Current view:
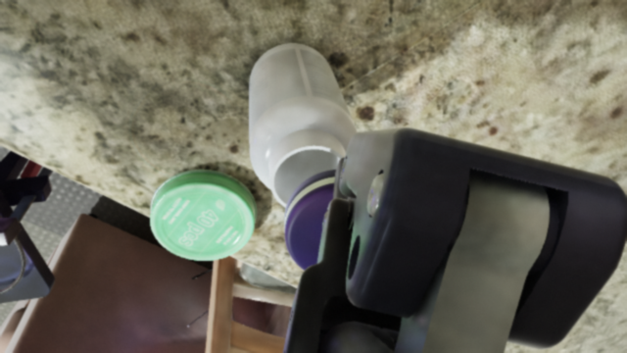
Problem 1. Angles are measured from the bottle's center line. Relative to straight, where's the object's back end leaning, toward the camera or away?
It's leaning toward the camera.
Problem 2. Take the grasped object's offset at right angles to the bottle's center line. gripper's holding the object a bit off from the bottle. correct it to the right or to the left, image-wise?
to the left
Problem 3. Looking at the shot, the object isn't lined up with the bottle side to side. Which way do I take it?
Left
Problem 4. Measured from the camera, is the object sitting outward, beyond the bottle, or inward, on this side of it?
Outward
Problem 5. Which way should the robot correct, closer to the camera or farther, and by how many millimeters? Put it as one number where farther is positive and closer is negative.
-2.8 mm
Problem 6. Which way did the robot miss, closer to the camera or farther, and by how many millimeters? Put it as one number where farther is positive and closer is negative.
+2.8 mm
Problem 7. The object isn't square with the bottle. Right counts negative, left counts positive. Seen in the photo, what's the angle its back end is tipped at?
2°
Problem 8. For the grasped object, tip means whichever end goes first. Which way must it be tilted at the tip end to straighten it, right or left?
left
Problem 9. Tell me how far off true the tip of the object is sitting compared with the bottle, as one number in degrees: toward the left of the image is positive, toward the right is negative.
-2°
